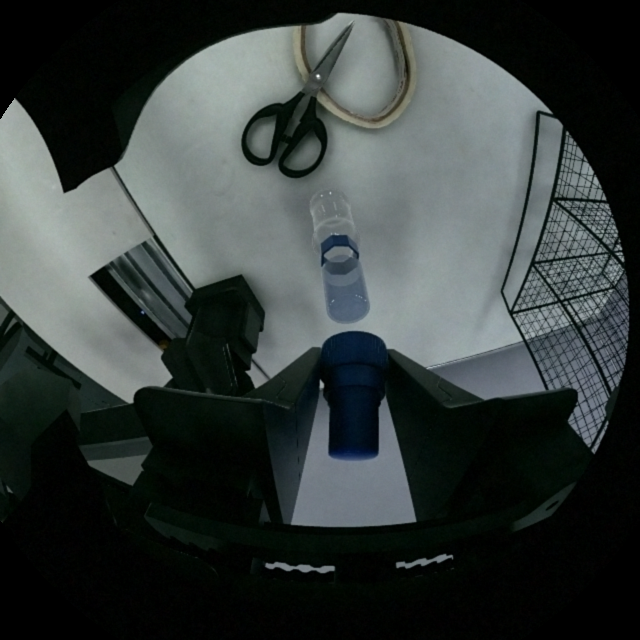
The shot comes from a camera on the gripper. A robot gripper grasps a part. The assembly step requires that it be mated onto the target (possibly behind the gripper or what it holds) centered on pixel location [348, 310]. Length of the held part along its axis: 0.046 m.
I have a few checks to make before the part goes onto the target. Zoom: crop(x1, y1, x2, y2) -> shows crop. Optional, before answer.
crop(240, 250, 500, 510)
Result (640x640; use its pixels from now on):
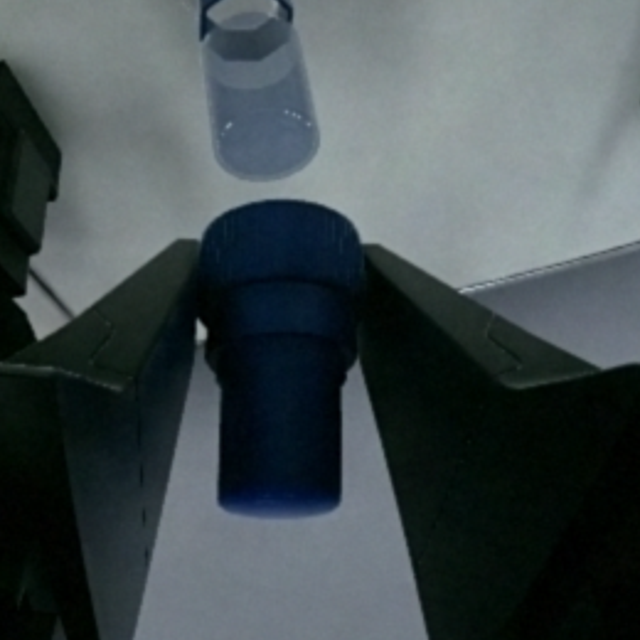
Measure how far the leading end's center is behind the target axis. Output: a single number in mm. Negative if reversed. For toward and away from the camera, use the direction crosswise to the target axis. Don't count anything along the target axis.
4.4
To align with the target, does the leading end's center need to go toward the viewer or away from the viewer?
Toward
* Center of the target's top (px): [267, 148]
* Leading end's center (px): [280, 247]
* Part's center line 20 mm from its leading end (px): [281, 352]
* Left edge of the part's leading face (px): [201, 251]
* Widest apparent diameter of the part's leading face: 160 px
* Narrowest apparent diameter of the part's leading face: 90 px
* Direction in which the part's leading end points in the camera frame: [0.07, -0.76, 0.65]
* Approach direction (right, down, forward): [-0.05, -0.75, 0.66]
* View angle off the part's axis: 56 deg
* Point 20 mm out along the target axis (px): [281, 235]
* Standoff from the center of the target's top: 19.3 mm
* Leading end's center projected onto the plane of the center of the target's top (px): [267, 164]
